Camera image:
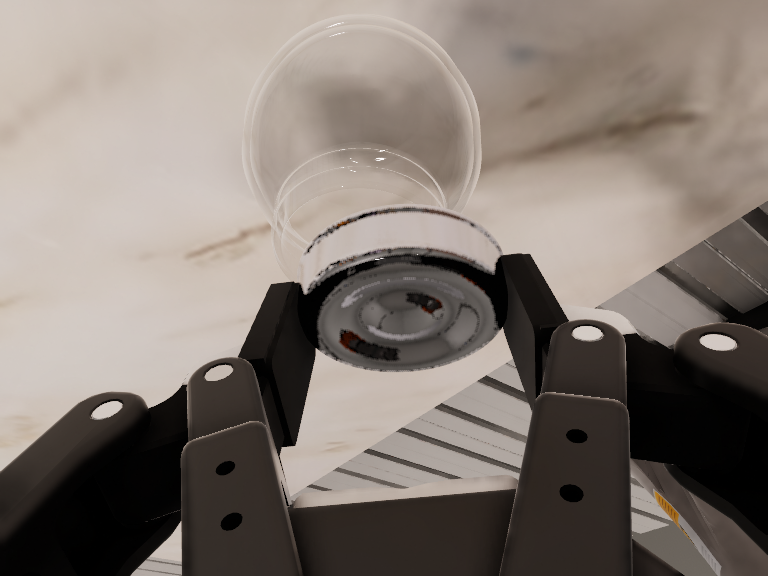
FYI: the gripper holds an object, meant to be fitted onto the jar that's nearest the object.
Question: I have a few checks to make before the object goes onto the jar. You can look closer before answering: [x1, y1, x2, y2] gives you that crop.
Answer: [150, 40, 550, 440]
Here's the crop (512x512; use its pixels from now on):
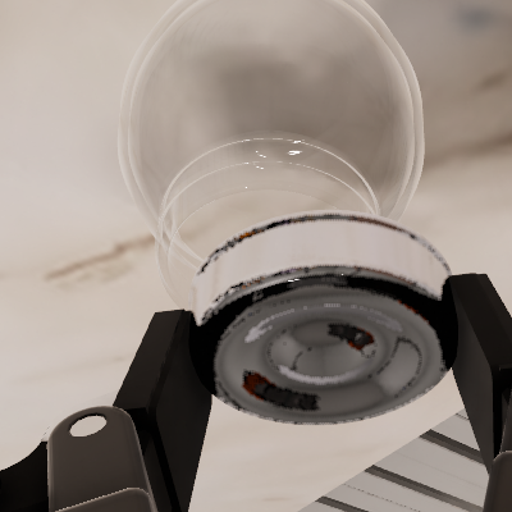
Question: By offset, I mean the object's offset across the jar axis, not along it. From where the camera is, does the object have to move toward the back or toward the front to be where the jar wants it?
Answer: back
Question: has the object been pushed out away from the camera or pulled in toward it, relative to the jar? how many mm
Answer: pulled in toward the camera, 0.8 mm
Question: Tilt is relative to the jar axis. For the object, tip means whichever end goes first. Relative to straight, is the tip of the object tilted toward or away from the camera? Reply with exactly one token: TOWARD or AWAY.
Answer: TOWARD
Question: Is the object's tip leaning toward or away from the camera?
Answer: It's leaning toward the camera.
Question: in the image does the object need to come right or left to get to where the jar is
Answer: left
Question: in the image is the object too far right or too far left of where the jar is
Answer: too far right
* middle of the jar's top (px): (269, 273)
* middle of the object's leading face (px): (321, 304)
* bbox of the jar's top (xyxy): [158, 184, 381, 342]
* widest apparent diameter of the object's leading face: 265 px
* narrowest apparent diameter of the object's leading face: 167 px
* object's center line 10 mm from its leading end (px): (324, 344)
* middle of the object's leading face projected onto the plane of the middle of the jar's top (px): (319, 269)
